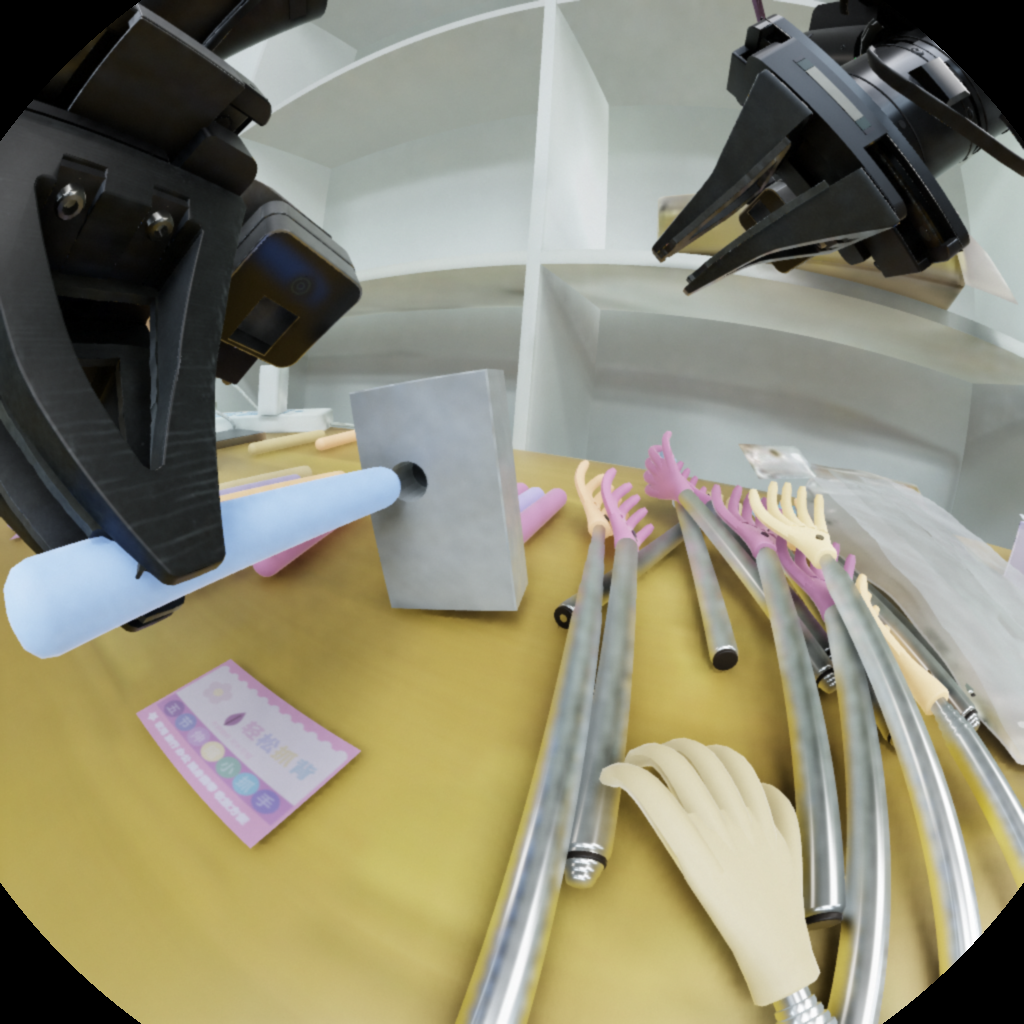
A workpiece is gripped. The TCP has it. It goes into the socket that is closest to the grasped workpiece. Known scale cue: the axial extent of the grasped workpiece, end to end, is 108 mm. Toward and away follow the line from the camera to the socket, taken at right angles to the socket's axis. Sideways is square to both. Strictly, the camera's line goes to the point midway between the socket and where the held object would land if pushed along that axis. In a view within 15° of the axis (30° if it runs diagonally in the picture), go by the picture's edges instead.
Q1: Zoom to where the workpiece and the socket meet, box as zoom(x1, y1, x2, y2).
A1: zoom(270, 410, 440, 580)
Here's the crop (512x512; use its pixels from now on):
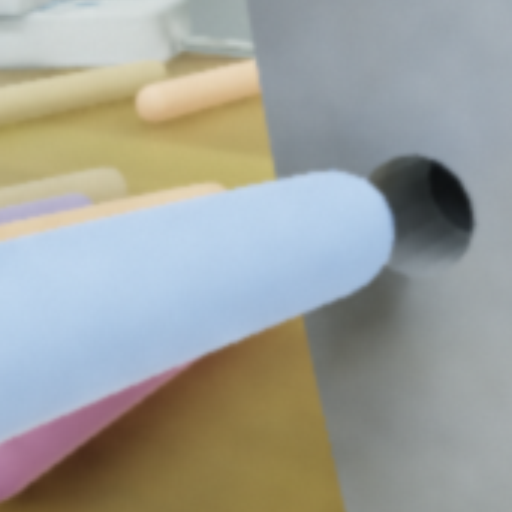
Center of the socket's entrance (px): x=414, y=216
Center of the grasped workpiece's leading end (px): x=346, y=228
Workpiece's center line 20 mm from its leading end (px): x=244, y=260
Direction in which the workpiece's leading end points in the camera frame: [0.19, -0.19, 0.96]
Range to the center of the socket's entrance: 14.0 cm
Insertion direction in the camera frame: [0.21, -0.29, 0.93]
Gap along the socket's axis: 7.7 mm
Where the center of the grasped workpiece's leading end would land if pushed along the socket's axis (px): x=379, y=211
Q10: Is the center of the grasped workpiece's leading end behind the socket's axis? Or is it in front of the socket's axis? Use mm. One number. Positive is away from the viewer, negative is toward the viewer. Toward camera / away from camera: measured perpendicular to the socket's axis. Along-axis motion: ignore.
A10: +3.5
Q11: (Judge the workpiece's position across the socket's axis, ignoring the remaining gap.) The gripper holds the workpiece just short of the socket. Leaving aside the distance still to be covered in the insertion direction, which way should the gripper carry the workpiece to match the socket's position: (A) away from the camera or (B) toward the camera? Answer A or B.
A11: B
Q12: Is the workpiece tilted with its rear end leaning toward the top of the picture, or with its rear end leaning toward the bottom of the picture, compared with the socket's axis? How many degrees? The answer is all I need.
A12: 5 deg up
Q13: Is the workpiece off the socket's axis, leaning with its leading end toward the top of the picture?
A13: No
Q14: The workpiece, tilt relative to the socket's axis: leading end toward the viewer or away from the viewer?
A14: Away
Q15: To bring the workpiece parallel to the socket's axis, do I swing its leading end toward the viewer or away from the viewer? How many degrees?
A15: 4 deg toward
